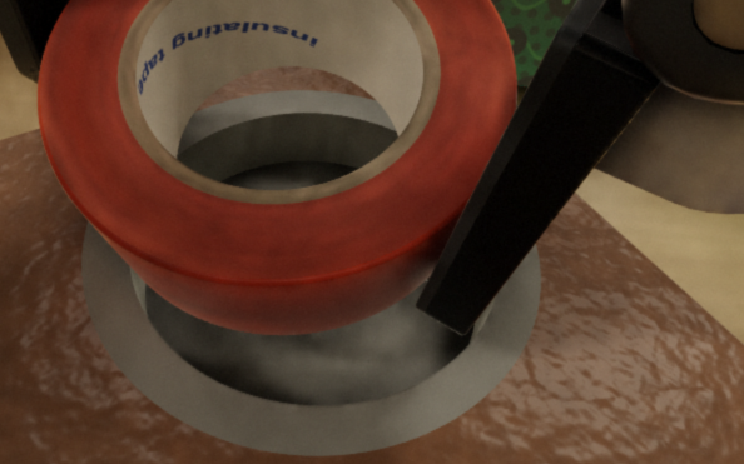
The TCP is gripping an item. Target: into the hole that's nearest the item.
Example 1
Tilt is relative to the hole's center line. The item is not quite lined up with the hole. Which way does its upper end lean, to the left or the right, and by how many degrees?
To the left, 4.0°
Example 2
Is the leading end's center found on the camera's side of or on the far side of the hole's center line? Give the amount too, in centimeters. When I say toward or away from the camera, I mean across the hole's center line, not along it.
far side, 0.7 cm
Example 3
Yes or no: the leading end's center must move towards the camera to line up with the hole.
yes
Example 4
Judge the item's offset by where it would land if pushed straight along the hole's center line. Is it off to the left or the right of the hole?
left
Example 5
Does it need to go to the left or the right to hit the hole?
right
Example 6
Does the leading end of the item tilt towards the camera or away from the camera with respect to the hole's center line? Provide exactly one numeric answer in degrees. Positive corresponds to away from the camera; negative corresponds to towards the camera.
+13.8
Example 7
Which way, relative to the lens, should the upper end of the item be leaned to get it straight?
Away from the lens
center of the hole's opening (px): x=319, y=233
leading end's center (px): x=290, y=157
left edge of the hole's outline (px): x=133, y=220
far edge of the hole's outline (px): x=324, y=113
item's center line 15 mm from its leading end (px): x=281, y=87
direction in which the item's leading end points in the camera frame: [-0.02, 0.34, 0.94]
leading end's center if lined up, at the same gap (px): x=323, y=196
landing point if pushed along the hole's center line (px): x=289, y=196
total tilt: 14.3°
